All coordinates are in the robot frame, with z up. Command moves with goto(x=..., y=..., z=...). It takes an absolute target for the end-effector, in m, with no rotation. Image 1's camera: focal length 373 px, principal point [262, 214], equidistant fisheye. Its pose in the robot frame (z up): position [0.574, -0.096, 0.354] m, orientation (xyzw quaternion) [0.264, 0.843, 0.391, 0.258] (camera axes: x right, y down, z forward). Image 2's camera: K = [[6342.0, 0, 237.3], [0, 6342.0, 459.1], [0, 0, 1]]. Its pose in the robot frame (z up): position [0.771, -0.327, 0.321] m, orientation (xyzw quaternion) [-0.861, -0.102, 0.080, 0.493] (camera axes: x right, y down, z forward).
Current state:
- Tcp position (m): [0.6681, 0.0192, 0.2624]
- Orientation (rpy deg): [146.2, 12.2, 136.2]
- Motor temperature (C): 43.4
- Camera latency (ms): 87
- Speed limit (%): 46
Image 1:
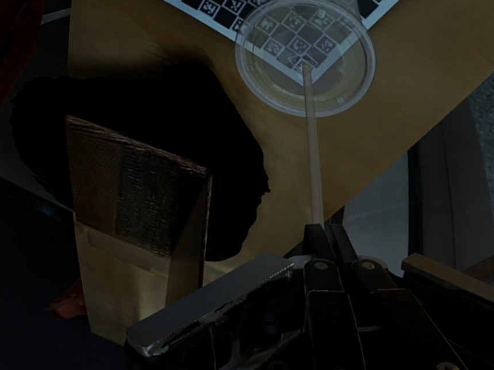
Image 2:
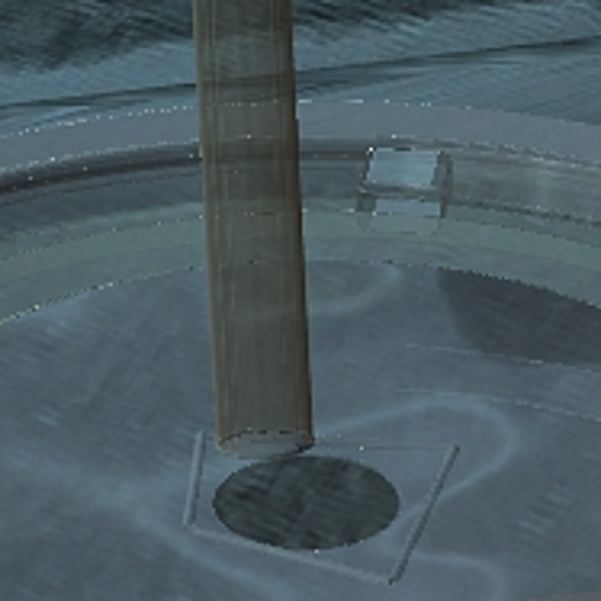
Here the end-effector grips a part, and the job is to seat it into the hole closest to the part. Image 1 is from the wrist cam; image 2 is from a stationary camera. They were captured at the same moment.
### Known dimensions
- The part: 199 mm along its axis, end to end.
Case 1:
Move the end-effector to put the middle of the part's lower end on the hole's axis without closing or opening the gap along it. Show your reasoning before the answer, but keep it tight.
Now at [0.6681, 0.0192, 0.2624]
Move by [0.0041, -0.0003, 0.0000]
x: 0.6681 + 0.0041 = 0.6722
y: 0.0192 - 0.0003 = 0.0189
z: 0.2624 + 0.0000 = 0.2624
Answer: goto(x=0.6722, y=0.0189, z=0.2624)
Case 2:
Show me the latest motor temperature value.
43.4 C
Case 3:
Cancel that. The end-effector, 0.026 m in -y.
goto(x=0.6681, y=-0.0068, z=0.2624)
